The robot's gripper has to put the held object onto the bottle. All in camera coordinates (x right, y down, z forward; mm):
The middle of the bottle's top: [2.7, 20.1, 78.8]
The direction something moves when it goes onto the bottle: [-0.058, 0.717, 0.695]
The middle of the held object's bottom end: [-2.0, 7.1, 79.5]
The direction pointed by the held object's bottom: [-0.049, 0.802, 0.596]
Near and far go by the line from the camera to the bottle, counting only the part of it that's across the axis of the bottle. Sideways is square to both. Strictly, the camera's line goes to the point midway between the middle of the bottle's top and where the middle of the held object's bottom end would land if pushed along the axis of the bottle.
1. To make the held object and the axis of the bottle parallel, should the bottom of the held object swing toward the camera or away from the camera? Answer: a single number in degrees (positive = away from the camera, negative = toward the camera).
7.4
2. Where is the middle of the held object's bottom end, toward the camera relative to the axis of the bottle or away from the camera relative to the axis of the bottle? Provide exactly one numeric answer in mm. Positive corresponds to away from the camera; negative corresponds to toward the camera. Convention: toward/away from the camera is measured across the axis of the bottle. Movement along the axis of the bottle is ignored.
9.1
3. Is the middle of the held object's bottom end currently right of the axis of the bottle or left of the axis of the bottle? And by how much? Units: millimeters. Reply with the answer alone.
6.0 mm left
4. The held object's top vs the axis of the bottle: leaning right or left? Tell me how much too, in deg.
1.1° left
